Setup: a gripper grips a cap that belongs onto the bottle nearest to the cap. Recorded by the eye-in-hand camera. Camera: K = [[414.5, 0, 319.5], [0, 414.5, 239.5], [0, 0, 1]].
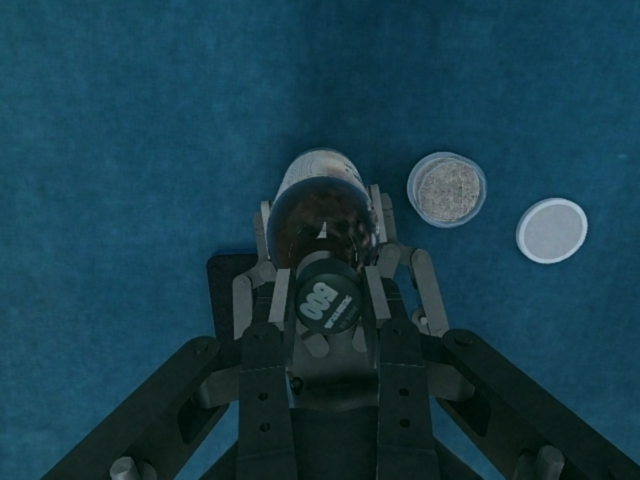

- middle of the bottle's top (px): [323, 276]
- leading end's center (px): [327, 288]
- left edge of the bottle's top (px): [296, 276]
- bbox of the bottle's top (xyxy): [296, 250, 351, 300]
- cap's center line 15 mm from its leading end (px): [328, 304]
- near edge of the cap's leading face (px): [327, 258]
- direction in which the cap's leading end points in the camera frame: [0.00, -0.33, 0.95]
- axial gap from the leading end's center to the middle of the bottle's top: 4 mm
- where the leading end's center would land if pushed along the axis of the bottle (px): [327, 283]
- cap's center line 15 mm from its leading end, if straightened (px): [328, 304]
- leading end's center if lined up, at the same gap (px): [323, 280]
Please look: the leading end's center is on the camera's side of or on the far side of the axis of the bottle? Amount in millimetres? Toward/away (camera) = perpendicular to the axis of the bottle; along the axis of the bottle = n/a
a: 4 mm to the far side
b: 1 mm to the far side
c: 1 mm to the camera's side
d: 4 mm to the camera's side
a
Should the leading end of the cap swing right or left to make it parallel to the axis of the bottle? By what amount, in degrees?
right, 0.3°
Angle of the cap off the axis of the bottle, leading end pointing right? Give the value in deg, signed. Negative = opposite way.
-0.3
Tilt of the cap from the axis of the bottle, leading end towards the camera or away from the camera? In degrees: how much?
away, 0.4°
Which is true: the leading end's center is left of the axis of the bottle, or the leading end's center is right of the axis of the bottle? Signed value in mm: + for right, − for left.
2
